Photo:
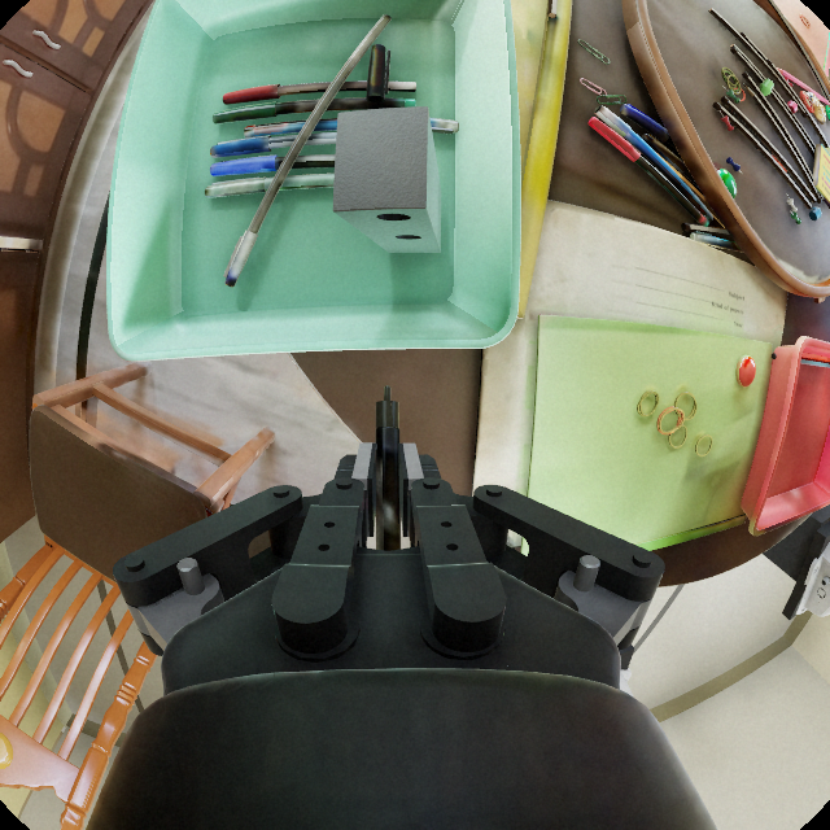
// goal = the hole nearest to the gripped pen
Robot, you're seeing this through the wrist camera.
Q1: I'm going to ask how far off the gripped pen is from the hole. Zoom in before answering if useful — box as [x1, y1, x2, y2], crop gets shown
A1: [200, 150, 620, 570]
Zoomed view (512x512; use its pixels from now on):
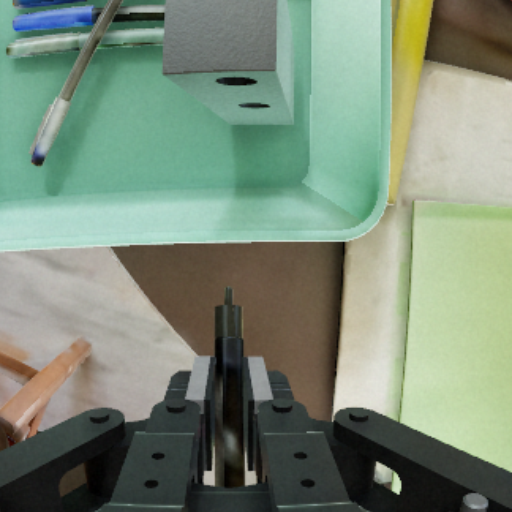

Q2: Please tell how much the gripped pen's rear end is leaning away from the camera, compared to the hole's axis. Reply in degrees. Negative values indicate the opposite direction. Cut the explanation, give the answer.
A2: -24.8

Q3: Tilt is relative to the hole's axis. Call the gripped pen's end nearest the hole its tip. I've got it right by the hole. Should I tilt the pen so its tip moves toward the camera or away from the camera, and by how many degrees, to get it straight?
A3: Tip toward the camera, 24.8°

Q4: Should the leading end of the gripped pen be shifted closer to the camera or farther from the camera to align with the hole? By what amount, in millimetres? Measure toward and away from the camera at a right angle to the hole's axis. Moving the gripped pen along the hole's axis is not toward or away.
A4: Can't tell exactly from this view: probably between 7.0 mm closer and 3.0 mm farther. A closer look or another angle would help.
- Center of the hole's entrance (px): [236, 81]
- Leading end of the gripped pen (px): [228, 286]
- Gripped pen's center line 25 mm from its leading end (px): [228, 359]
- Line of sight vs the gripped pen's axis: 76.9°
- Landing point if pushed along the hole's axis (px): [231, 84]
